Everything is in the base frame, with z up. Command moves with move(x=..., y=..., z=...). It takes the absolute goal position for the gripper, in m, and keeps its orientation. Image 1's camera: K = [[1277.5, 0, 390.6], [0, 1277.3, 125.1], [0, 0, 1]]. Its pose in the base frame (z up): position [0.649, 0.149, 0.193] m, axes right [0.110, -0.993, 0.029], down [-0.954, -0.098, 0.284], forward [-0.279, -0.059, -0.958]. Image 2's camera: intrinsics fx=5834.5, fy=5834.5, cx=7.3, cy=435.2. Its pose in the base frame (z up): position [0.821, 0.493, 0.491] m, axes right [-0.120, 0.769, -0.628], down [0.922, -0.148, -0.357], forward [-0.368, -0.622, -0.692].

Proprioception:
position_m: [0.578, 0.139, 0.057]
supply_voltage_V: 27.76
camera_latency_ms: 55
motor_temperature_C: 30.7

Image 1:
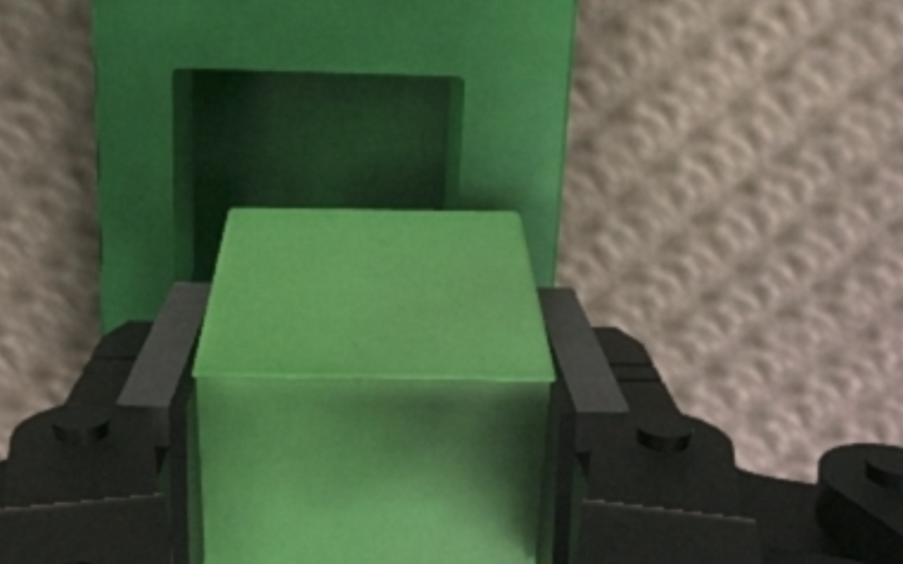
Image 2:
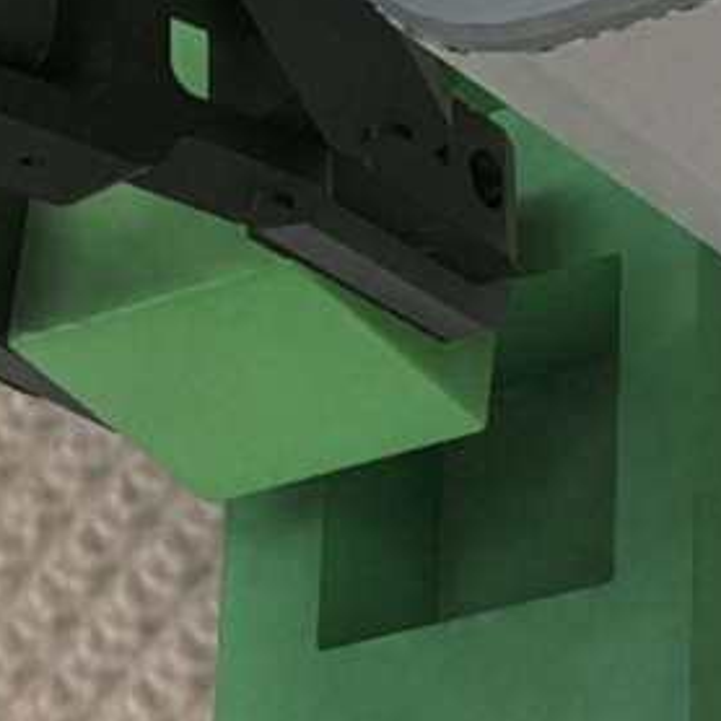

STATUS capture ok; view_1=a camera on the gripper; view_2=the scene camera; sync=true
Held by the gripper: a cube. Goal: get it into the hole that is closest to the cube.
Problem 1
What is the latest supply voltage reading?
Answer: 27.76 V
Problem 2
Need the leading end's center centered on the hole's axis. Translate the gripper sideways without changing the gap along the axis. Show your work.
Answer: Now at [0.578, 0.139, 0.057]
Move by [0.012, 0.009, 0.000]
x: 0.578 + 0.012 = 0.590
y: 0.139 + 0.009 = 0.148
z: 0.057 + 0.000 = 0.057
=> move(x=0.590, y=0.148, z=0.057)
